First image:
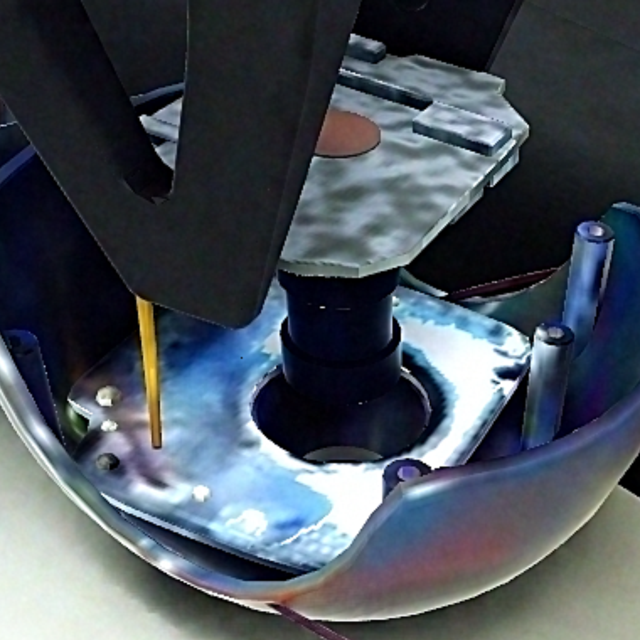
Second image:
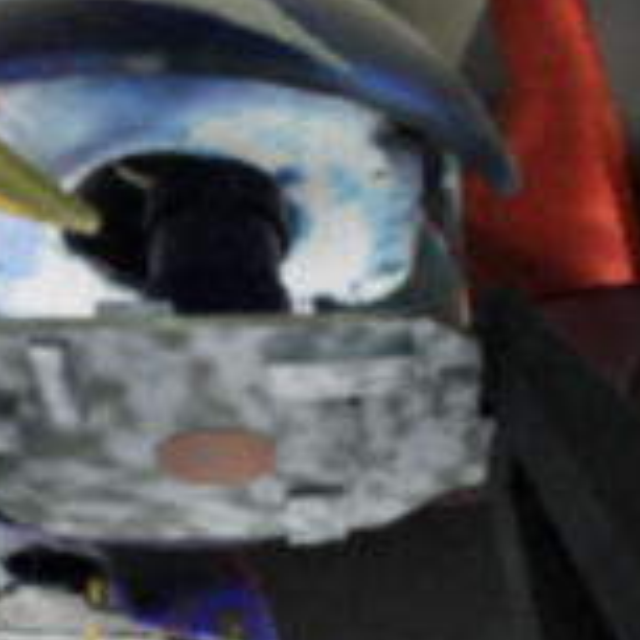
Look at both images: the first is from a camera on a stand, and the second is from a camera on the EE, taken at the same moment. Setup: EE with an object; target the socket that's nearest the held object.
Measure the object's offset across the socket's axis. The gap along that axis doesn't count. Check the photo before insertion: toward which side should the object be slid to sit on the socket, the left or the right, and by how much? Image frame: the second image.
The left, 5.8 mm
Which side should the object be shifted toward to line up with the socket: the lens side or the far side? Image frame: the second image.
the far side
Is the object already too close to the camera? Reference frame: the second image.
Yes
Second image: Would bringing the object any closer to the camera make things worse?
Yes
